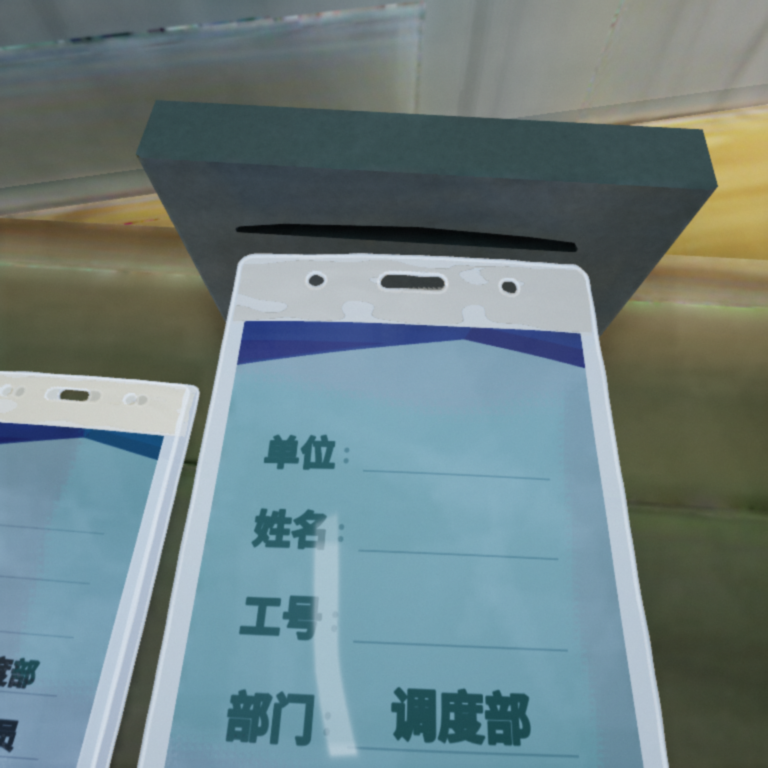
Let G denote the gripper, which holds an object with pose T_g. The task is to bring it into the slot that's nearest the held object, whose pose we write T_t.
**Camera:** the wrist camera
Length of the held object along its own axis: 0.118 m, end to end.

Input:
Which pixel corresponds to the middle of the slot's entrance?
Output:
[405, 234]
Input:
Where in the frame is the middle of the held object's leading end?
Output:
[413, 258]
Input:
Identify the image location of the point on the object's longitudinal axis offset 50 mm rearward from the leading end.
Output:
[409, 490]
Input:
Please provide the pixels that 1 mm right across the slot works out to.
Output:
4.6
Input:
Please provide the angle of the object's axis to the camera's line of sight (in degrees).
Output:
51°
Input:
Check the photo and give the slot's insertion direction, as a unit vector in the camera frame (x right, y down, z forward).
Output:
[0.07, -0.91, 0.41]
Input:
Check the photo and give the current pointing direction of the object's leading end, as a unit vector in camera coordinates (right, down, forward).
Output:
[0.04, -0.90, 0.43]
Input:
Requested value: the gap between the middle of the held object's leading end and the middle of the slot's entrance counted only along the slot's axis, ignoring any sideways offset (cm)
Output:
0.6 cm
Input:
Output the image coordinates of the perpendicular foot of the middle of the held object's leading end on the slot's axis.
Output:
[403, 258]
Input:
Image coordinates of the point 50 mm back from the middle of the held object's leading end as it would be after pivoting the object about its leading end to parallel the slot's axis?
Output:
[399, 491]
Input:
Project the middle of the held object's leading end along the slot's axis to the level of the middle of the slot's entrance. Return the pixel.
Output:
[414, 234]
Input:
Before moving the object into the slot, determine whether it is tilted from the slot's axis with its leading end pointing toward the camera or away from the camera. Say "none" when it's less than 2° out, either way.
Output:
none
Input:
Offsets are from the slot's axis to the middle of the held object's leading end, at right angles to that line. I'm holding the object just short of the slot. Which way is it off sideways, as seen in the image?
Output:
Right.
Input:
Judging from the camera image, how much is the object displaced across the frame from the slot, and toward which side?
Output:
2 mm toward the right
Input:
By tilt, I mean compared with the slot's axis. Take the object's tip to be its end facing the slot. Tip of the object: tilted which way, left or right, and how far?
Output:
2° to the left
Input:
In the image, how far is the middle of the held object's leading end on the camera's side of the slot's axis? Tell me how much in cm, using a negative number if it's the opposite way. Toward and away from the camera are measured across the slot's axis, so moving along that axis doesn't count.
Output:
0.0
